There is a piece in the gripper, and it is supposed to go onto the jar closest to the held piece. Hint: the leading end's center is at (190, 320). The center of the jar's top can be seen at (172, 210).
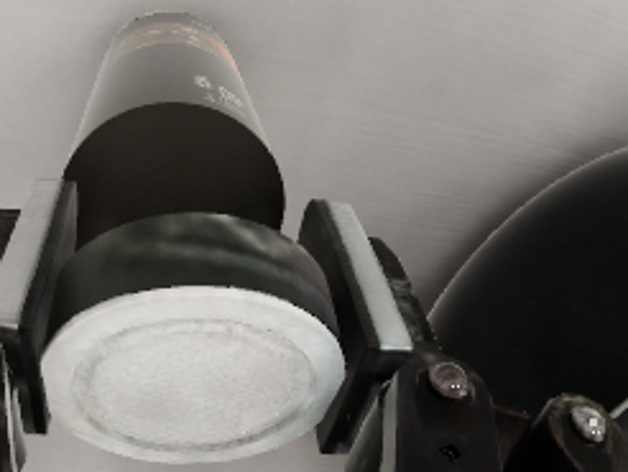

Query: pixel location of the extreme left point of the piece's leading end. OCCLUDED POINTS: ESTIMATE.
(51, 323)

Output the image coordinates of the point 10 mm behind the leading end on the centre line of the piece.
(191, 378)

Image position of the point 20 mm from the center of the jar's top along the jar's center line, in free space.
(173, 275)

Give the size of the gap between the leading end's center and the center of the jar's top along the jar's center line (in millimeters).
26

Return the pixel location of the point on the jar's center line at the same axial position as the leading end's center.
(174, 301)

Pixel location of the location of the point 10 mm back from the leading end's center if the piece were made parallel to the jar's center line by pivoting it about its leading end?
(192, 369)

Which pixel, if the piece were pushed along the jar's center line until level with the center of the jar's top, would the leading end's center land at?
(185, 227)

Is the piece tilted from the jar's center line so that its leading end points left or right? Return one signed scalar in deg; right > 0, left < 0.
1

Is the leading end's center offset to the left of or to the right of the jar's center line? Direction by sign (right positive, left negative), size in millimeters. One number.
2

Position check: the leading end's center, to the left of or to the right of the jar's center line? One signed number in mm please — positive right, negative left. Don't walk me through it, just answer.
2

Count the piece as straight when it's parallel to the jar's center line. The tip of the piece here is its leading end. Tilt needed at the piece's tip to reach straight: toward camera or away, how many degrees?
Away, 11°

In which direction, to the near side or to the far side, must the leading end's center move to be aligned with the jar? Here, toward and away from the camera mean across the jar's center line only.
near side

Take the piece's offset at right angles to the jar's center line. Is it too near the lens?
No
